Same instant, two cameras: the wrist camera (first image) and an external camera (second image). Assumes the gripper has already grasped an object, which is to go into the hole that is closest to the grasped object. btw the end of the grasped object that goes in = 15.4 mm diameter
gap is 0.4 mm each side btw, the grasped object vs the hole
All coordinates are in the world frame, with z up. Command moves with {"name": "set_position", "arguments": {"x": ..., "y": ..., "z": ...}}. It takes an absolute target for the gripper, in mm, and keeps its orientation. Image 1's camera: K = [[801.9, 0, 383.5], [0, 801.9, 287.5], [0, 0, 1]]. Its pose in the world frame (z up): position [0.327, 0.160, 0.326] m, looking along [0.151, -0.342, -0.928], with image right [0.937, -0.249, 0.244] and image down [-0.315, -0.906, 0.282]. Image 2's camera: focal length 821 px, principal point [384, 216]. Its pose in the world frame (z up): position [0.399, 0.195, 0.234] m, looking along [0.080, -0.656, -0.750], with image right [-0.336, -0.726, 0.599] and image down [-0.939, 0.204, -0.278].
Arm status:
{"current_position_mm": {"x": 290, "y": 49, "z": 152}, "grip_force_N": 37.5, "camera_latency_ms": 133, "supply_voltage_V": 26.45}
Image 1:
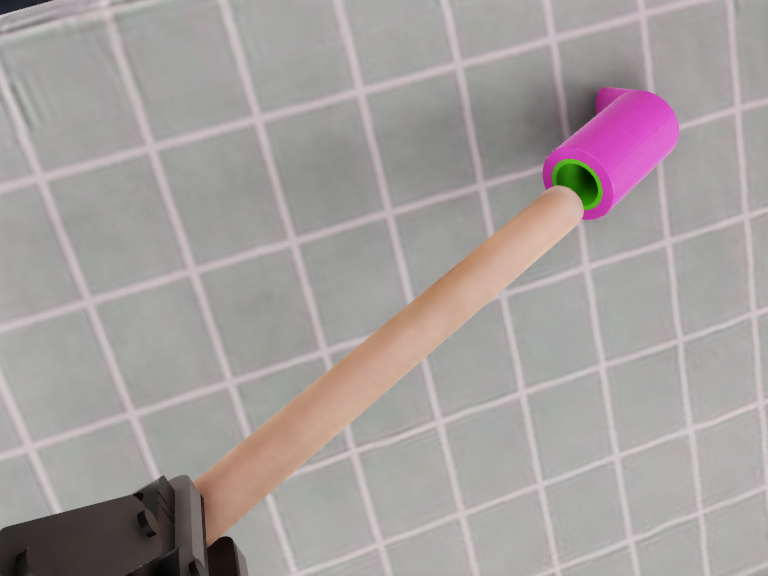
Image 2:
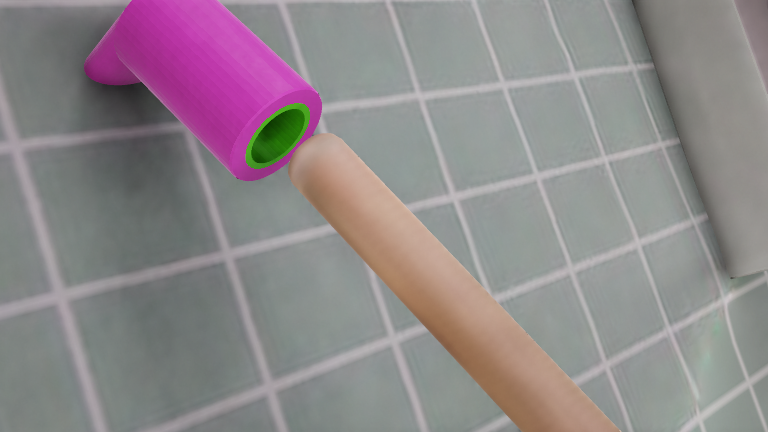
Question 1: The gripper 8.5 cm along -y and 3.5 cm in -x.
{"name": "set_position", "arguments": {"x": 255, "y": -36, "z": 152}}

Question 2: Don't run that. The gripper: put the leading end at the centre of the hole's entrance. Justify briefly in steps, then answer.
Now at {"x": 290, "y": 49, "z": 152}
Move by {"x": 5, "y": 3, "z": -4}
x: 290 + 5 = 295
y: 49 + 3 = 52
z: 152 - 4 = 148
=> {"name": "set_position", "arguments": {"x": 295, "y": 52, "z": 148}}
